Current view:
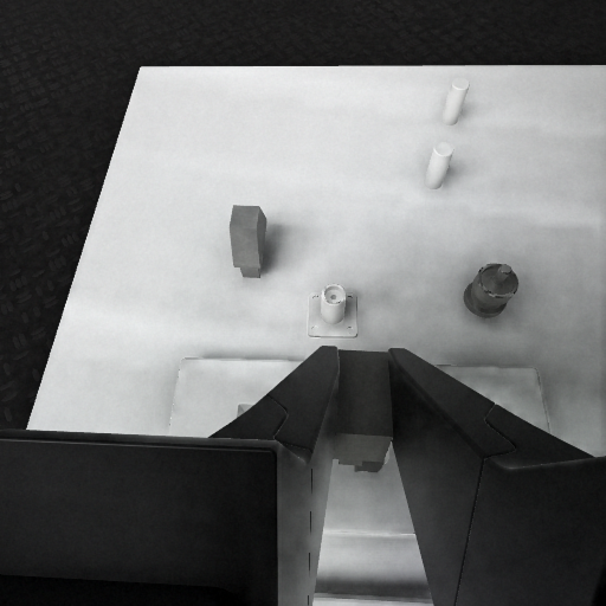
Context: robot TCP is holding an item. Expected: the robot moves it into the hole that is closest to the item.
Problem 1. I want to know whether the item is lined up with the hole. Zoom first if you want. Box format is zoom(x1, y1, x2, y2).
zoom(290, 370, 440, 520)
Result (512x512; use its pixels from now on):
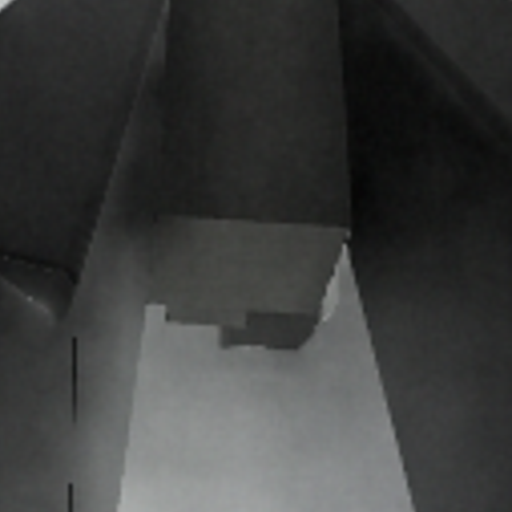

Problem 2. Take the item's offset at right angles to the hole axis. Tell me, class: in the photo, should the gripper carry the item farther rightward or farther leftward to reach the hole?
It should carry it farther rightward.

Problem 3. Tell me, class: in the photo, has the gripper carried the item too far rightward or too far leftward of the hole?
It has carried it too far leftward.

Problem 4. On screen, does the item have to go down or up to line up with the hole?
Up

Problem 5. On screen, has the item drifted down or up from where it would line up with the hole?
Down

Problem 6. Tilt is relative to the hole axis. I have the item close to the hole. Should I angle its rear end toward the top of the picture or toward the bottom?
Bottom

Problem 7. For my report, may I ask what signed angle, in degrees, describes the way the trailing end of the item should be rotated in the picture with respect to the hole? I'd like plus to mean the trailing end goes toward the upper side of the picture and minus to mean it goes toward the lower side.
-11.2°

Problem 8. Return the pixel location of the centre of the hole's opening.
(276, 236)

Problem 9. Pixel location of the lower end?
(219, 221)

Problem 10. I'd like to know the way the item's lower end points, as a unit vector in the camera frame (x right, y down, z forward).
[0.01, 0.62, 0.79]

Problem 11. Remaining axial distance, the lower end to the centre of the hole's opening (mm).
Can't tell exactly from nearly end-on: about 9 to 24 mm. A look from the side would settle it.

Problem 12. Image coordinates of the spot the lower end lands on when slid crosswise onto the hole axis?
(296, 203)

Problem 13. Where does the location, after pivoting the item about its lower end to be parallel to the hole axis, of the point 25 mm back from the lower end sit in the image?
(246, 148)

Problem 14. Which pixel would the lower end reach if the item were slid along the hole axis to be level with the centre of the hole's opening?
(207, 252)
